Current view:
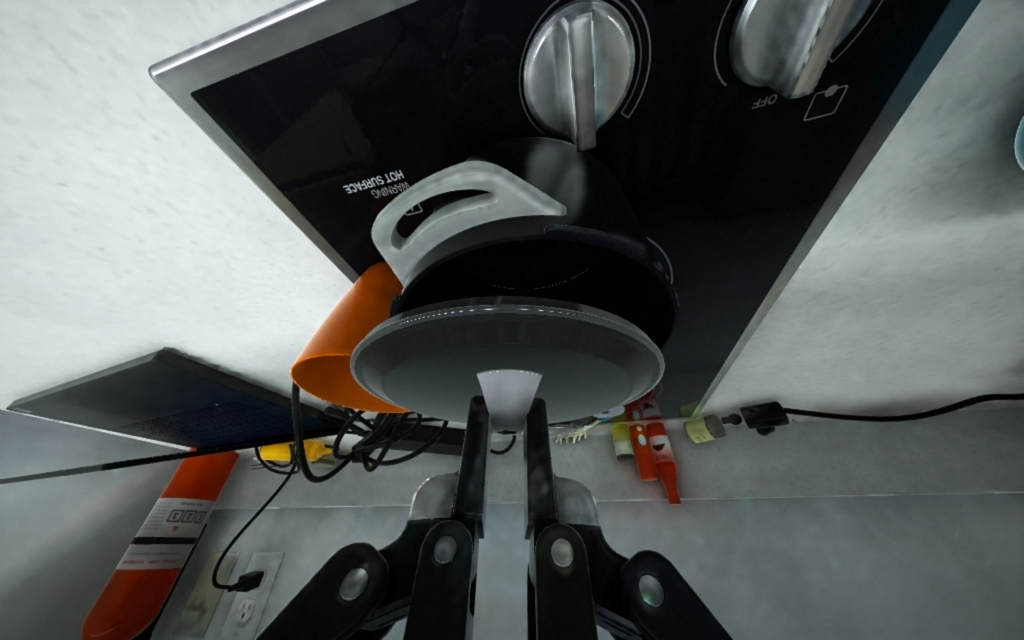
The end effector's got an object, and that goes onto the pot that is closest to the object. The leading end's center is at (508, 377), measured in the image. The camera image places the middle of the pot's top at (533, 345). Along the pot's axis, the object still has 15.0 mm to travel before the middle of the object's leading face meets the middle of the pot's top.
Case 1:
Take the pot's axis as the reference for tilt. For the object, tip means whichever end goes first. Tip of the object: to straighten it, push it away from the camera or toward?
Away
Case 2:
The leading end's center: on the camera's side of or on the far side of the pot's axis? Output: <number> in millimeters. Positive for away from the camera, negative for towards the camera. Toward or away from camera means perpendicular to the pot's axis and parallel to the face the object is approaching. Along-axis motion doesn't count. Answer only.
0.4
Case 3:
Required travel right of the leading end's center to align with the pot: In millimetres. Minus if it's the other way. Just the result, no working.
10.7
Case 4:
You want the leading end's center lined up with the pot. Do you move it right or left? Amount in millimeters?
Right, 10.7 mm
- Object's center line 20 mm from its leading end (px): (507, 429)
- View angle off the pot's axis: 58 degrees
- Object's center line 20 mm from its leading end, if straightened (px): (507, 428)
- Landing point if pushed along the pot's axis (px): (508, 345)
